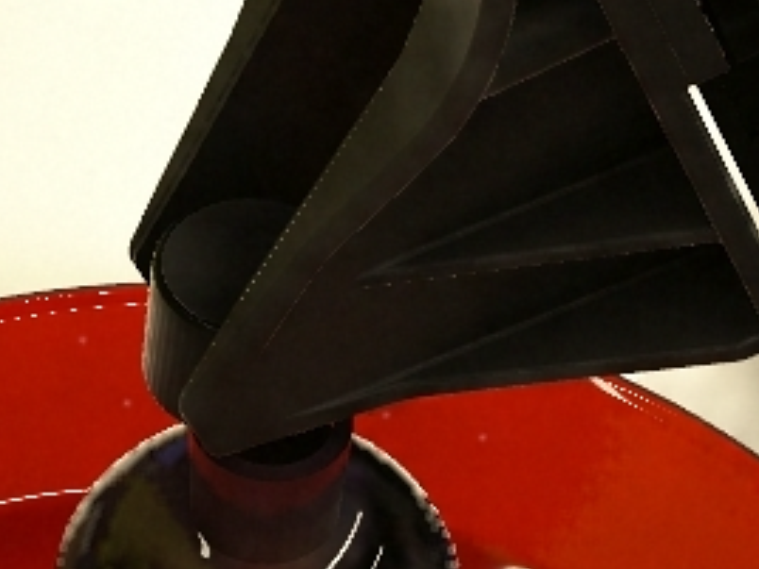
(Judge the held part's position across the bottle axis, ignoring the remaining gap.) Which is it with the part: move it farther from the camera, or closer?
Move it closer to the camera, 5.9 mm.

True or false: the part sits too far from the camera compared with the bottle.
True

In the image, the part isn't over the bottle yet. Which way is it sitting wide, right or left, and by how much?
Left, 4.4 mm
